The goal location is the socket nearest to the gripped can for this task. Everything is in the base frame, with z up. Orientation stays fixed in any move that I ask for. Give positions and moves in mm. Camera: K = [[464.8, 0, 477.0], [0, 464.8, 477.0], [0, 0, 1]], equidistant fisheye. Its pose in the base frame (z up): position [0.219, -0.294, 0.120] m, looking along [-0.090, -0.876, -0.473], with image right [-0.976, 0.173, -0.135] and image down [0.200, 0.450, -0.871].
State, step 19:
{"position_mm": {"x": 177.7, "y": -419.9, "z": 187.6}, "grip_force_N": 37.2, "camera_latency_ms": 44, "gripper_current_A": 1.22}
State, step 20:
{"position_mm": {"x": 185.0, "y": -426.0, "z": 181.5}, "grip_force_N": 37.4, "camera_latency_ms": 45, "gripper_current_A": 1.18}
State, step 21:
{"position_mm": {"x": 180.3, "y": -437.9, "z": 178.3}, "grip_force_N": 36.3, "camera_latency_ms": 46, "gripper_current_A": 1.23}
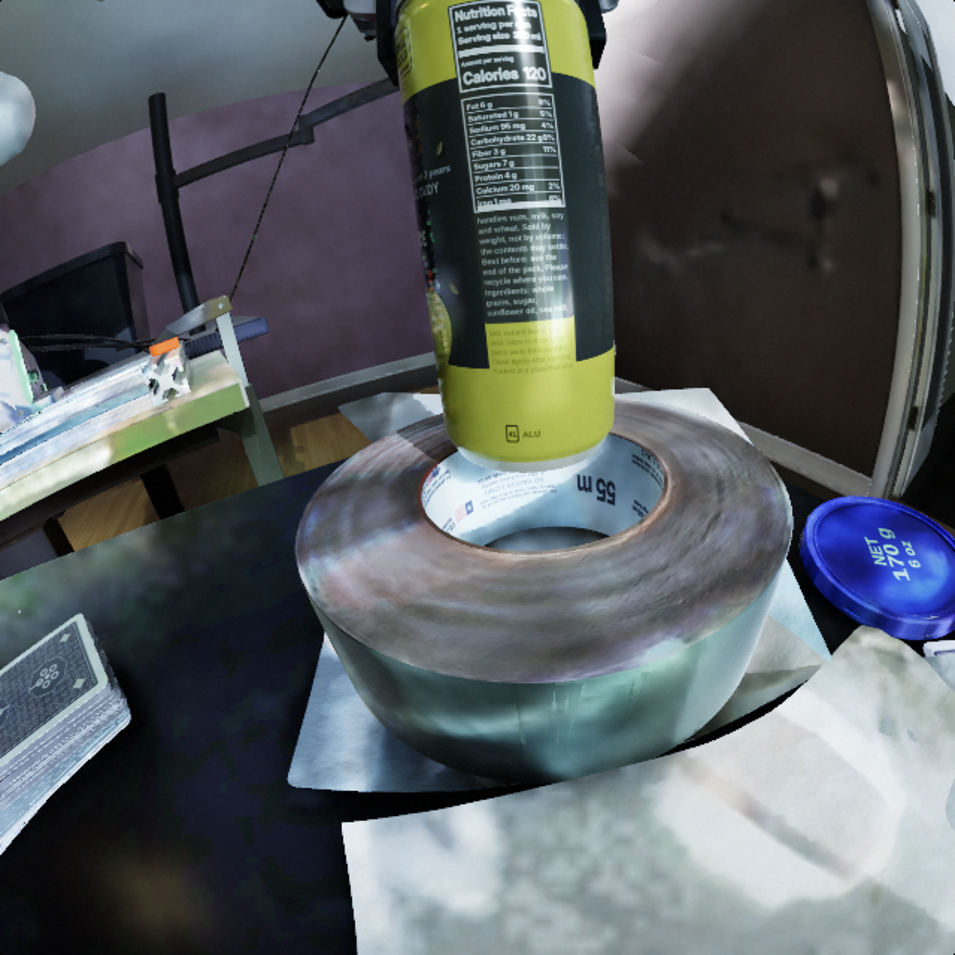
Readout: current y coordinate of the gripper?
-437.9 mm
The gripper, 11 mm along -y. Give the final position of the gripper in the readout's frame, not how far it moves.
{"x": 180.3, "y": -448.9, "z": 178.3}
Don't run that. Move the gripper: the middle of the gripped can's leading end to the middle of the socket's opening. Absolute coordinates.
{"x": 182.0, "y": -421.1, "z": 173.2}
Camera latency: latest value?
46 ms
